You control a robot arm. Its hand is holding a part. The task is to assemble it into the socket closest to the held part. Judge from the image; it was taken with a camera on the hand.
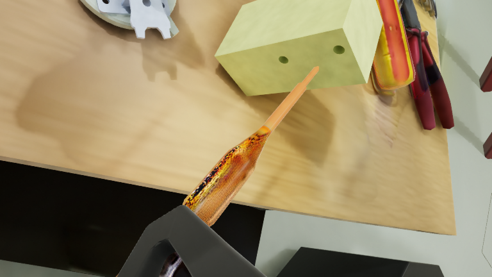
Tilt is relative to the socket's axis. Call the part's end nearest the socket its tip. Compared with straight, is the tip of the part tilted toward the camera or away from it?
The tip is tilted 4.8° away from the camera.
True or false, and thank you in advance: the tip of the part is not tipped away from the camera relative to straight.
False
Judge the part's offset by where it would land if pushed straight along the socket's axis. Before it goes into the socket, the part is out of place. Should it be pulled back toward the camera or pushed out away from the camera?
Pulled back
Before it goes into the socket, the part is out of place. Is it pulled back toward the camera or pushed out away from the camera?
Pushed out
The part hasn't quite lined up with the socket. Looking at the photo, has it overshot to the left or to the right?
It has overshot to the left.
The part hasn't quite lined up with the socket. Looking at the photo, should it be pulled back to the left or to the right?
It should be pulled back to the right.
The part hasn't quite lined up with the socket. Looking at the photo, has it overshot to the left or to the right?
It has overshot to the left.
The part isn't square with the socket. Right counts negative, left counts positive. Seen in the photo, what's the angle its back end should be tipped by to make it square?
-14.6°
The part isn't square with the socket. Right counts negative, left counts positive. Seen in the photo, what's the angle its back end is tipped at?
14.6°
